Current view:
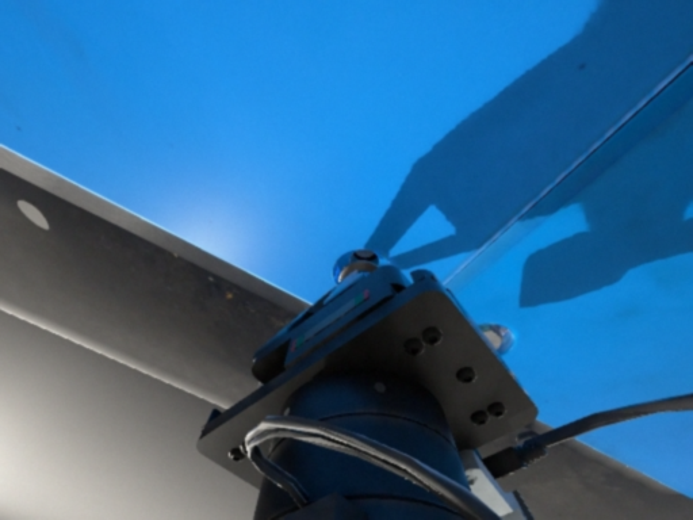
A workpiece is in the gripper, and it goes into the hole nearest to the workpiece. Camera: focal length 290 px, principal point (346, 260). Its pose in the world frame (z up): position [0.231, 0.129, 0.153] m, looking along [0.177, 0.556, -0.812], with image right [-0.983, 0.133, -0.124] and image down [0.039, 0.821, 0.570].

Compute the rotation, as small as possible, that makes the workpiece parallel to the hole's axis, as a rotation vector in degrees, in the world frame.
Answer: [-5, 3, 0]

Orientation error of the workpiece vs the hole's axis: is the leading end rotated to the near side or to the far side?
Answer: far side

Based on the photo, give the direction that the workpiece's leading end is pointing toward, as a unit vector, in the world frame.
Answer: [0.05, 0.08, -1.00]

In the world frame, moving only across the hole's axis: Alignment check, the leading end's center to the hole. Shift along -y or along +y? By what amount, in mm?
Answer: +y, 0.4 mm

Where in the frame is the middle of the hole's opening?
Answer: (362, 274)

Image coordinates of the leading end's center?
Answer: (362, 280)

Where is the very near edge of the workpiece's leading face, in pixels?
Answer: (364, 260)

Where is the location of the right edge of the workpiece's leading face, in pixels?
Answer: (385, 282)

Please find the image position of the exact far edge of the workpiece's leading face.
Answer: (359, 298)

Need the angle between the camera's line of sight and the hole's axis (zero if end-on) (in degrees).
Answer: 38.0°

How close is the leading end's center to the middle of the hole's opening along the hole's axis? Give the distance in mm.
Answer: 5.9 mm

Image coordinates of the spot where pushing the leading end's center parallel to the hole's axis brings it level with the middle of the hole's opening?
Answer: (362, 274)
